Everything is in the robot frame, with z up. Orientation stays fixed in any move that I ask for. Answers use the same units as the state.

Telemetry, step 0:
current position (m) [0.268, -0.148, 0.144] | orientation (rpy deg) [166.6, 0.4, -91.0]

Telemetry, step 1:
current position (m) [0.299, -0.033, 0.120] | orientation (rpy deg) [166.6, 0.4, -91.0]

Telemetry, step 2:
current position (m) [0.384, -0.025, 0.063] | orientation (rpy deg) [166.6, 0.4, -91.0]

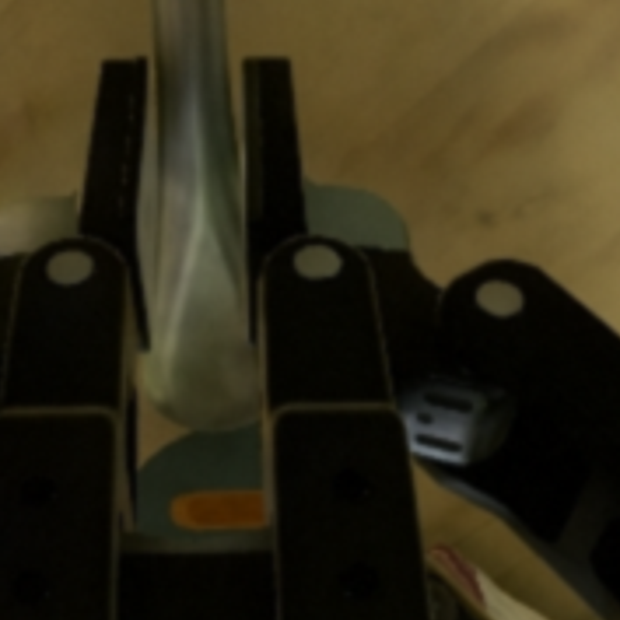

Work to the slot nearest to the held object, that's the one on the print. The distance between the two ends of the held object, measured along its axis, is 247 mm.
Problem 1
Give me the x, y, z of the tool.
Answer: [0.384, -0.025, 0.063]
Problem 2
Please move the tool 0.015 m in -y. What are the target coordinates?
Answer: [0.384, -0.040, 0.063]
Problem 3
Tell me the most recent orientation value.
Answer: [166.6, 0.4, -91.0]
